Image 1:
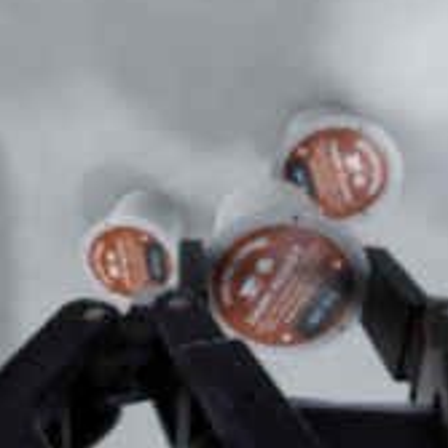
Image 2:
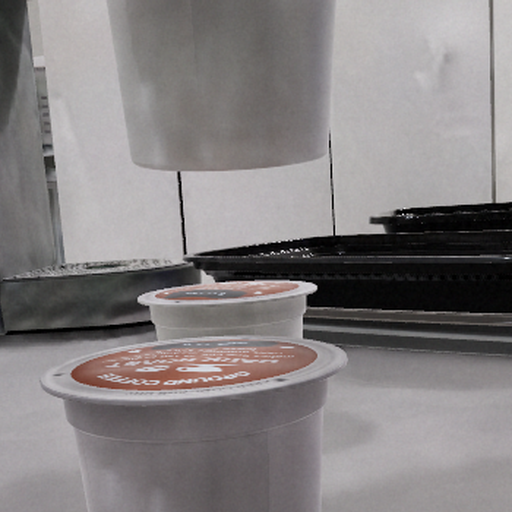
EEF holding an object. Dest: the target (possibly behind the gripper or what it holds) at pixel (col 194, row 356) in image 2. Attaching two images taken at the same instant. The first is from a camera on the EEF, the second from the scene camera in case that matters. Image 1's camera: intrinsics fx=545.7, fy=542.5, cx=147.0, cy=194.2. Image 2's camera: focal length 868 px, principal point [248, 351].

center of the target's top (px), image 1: [334, 176]
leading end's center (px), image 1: [266, 225]
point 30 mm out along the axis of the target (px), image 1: [341, 210]
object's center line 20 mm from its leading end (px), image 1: [272, 249]
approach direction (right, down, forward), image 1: [0.22, -0.44, 0.87]
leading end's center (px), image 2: [230, 159]
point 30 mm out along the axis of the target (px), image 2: [180, 173]
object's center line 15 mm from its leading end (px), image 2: [225, 75]
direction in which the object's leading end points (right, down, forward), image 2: [0.05, 0.94, 0.33]
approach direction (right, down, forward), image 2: [0.07, 0.98, 0.18]
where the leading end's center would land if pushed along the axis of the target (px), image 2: [241, 329]
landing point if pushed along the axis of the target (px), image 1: [268, 187]
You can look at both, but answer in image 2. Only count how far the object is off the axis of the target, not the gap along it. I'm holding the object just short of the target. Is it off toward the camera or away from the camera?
It's off away from the camera.
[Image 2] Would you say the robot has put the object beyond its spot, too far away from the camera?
Yes
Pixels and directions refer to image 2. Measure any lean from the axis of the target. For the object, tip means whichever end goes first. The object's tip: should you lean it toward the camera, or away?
toward
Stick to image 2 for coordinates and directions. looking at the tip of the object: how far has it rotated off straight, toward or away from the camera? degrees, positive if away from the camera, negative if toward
+9°
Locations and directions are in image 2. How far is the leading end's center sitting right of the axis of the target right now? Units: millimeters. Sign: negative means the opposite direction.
8.9
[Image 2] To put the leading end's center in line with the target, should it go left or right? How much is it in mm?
8.9 mm left
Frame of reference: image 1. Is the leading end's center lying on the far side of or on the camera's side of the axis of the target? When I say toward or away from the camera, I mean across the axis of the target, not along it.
far side
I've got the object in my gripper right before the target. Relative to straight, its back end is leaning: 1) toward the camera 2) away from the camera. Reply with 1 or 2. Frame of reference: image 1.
1
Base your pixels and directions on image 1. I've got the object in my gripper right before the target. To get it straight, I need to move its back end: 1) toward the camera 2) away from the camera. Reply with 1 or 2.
2
